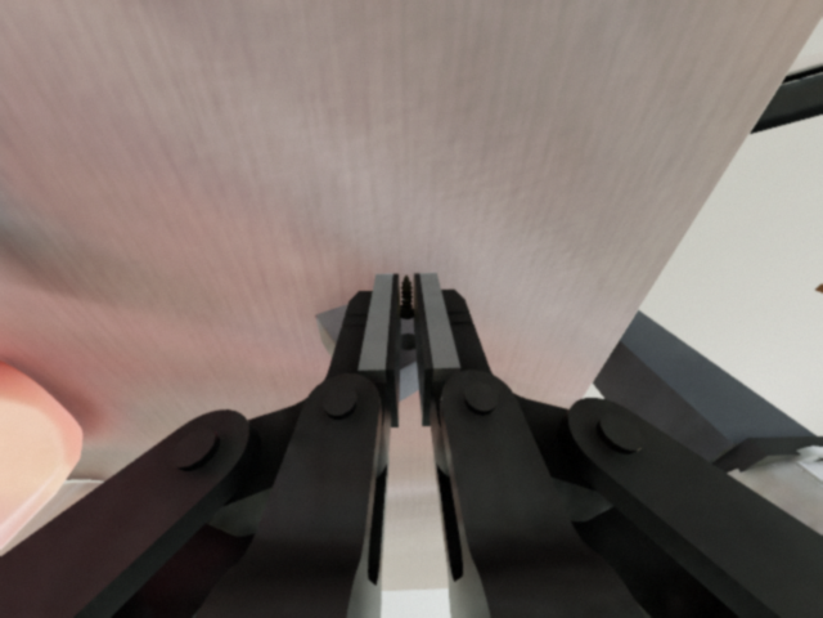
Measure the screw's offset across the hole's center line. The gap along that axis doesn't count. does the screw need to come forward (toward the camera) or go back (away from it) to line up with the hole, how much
back, 5.4 mm
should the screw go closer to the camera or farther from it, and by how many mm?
farther from the camera, 5.4 mm
